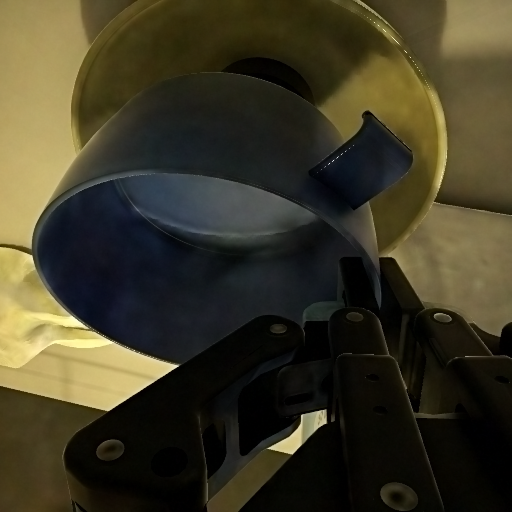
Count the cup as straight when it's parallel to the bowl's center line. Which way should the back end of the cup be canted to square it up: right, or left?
It should be canted left.
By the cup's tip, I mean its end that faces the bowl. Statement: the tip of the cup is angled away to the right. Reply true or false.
false
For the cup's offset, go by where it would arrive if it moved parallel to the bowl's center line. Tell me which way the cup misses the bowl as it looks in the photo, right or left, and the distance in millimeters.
Left, 7 millimeters
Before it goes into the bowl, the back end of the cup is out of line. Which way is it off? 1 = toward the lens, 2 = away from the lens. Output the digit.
2
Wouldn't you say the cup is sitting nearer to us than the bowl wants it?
Yes
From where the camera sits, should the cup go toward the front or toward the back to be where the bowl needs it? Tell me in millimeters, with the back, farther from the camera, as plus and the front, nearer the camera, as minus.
+1 mm
